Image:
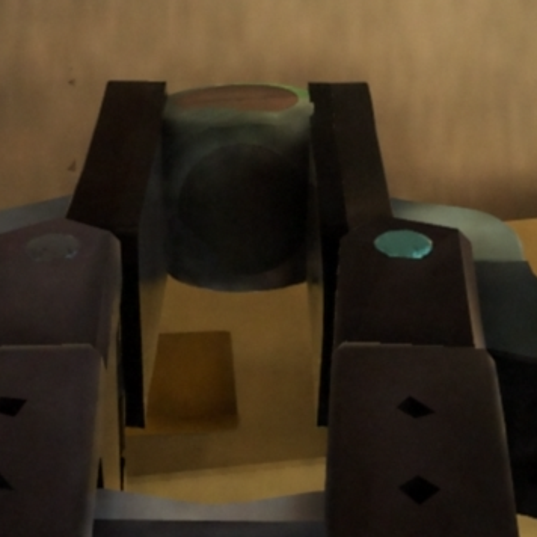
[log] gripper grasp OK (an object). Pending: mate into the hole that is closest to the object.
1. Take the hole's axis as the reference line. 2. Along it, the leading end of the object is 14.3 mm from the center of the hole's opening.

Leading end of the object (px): (247, 265)
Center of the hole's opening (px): (138, 381)
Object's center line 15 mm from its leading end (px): (235, 135)
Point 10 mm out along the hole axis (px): (129, 302)
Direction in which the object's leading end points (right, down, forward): [0.09, 0.98, 0.18]
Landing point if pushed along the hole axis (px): (258, 381)
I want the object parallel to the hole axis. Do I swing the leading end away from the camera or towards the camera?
Away
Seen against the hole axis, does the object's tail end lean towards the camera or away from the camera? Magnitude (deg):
Away, 5 deg
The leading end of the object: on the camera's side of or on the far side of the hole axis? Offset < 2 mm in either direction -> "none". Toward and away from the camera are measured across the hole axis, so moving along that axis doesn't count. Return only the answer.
Camera's side
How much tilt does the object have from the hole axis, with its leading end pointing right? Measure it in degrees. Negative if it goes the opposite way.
0
